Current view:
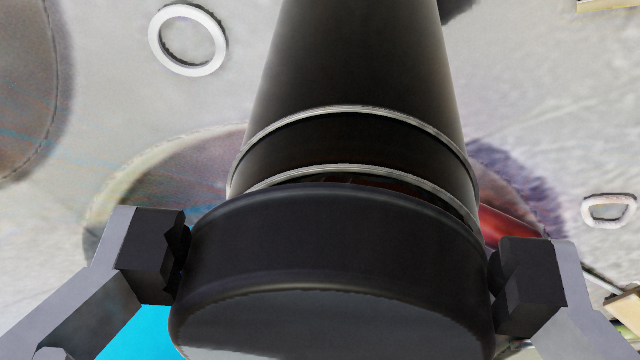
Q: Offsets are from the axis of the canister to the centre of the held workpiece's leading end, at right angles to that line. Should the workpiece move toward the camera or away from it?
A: away

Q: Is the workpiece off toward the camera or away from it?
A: toward

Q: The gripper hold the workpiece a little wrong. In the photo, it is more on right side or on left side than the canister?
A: Left side

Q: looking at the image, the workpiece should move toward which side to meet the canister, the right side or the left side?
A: the right side

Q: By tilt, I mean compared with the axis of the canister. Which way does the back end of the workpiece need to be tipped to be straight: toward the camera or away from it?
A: The back end needs to be tipped toward the camera.
